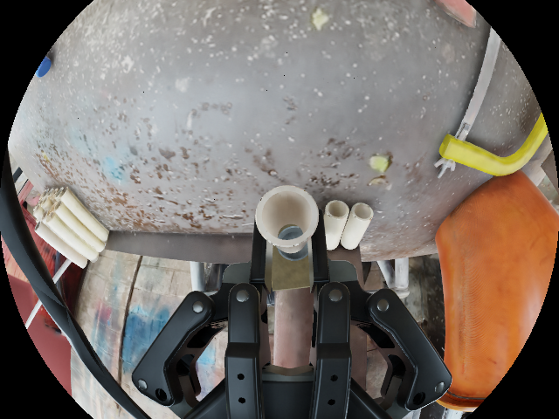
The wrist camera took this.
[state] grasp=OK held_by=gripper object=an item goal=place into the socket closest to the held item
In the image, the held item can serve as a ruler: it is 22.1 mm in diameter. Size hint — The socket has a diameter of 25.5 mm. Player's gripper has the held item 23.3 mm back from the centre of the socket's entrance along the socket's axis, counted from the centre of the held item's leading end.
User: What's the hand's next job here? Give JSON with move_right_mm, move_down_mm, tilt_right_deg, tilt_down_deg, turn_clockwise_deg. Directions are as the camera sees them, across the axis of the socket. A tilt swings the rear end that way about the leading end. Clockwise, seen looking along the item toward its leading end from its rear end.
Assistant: {"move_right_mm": 2.3, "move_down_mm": -0.5, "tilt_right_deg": 0, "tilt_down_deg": -7, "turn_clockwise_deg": 0}
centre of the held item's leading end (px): x=290, y=236
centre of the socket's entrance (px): x=294, y=243
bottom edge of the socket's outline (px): x=294, y=259
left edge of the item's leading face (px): x=274, y=237
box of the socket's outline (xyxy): [278, 227, 310, 259]
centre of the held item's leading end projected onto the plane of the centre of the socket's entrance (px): x=291, y=243
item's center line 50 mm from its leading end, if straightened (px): x=287, y=208
